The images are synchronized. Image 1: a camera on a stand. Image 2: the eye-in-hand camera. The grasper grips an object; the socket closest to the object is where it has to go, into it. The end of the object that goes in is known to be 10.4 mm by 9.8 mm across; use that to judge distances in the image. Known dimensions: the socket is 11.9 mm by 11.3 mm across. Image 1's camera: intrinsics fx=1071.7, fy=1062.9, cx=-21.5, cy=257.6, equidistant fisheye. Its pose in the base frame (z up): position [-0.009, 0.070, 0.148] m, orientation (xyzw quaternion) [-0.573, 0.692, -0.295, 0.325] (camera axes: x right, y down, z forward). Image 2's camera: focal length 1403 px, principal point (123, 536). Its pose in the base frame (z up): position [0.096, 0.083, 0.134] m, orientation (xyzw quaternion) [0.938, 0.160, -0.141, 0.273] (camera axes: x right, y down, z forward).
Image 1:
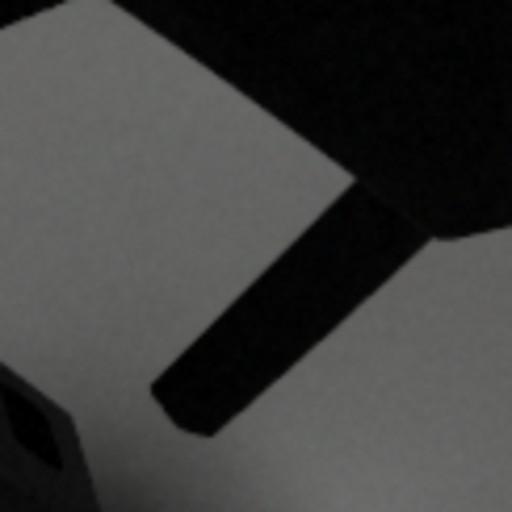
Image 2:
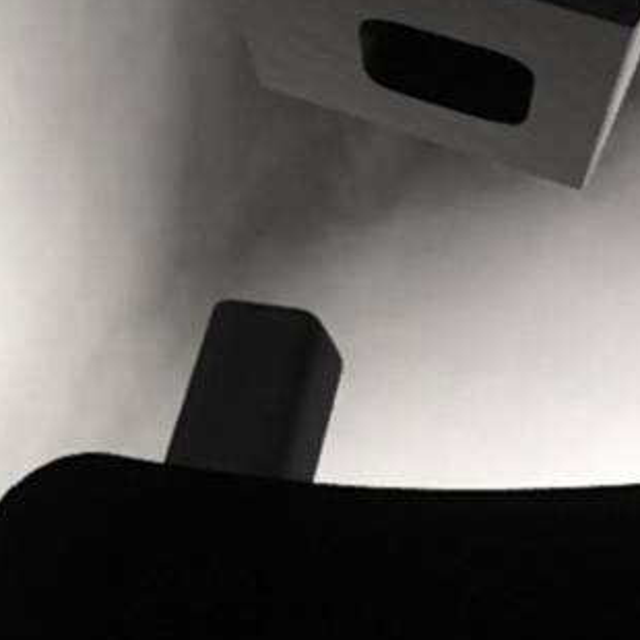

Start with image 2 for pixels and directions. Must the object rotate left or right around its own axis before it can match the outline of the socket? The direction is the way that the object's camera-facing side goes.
Right
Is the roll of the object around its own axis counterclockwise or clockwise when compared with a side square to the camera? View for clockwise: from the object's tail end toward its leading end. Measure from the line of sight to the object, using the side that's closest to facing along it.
Counterclockwise
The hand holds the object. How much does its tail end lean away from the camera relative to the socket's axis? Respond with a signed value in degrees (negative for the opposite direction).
-8
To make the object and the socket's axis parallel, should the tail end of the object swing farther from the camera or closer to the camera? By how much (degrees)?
Farther, 8°
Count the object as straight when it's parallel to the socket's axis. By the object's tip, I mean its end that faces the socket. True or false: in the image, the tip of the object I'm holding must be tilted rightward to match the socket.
True
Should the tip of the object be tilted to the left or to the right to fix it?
The tip should be tilted to the right.
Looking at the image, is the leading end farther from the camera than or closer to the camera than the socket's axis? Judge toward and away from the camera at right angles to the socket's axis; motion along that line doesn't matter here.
Farther
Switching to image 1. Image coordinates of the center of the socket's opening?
(31, 427)
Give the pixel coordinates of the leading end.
(177, 415)
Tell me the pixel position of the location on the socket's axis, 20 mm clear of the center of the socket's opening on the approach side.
(153, 346)
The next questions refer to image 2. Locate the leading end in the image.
(284, 325)
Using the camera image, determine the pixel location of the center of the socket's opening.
(444, 74)
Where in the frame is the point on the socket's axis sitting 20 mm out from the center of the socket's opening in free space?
(322, 369)
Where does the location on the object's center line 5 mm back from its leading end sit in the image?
(264, 392)
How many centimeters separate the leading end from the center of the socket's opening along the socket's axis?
1.68 cm
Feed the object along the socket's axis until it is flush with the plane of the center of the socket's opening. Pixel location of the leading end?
(376, 100)
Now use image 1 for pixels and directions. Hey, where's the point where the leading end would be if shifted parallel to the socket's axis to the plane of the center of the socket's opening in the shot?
(76, 480)
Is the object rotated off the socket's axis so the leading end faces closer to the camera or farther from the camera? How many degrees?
0°
